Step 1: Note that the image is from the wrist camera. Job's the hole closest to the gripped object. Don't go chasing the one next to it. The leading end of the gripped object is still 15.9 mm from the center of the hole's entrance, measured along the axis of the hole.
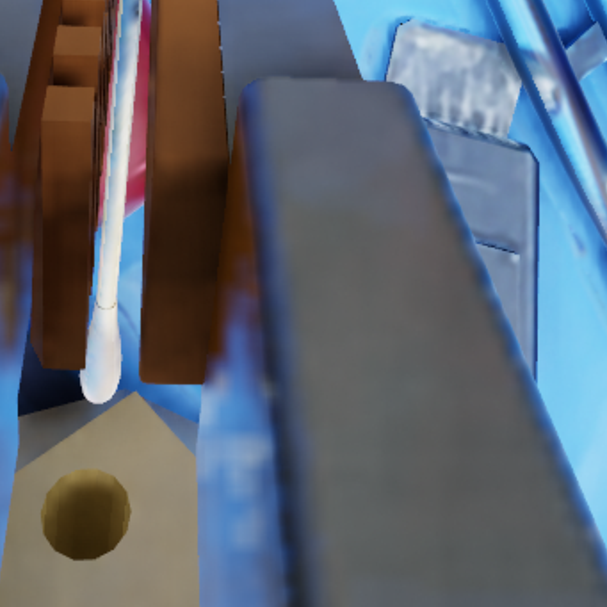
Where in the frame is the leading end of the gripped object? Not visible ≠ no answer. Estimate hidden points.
x=98, y=393

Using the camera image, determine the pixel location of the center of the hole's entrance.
x=86, y=512

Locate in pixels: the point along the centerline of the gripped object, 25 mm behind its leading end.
x=111, y=230

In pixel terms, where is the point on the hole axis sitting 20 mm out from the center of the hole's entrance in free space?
x=97, y=377

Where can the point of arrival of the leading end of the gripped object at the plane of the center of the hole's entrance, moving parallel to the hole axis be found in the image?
x=89, y=497

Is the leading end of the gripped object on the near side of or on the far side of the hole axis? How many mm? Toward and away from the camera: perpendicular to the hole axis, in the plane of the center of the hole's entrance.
Far side, 1.7 mm

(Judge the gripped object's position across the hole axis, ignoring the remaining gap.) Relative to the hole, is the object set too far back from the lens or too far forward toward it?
Too far back from the lens, 1.7 mm.

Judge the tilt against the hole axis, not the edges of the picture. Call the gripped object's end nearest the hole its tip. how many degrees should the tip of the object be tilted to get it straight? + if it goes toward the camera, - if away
+7°

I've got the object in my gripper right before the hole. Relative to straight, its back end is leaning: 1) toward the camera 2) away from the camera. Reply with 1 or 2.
1

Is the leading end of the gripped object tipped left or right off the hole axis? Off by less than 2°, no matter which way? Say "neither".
neither

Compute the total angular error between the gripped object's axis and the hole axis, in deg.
7°
